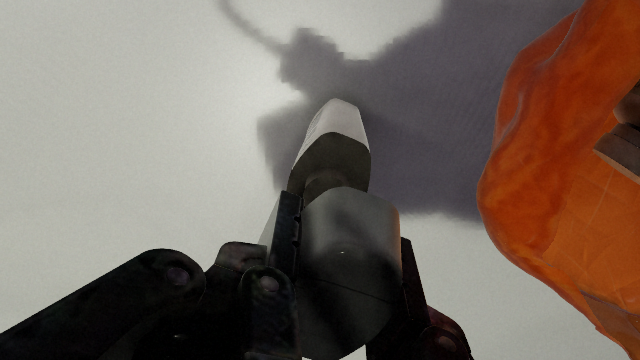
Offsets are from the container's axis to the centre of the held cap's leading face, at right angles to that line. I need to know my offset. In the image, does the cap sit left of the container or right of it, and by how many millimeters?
Right of it, 4.1 mm
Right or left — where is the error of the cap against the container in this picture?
Right
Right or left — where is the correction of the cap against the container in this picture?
Left
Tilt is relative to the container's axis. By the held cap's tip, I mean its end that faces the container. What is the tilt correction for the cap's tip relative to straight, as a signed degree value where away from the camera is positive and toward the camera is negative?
+18.5°
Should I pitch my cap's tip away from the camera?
Yes.
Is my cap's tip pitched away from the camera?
No.
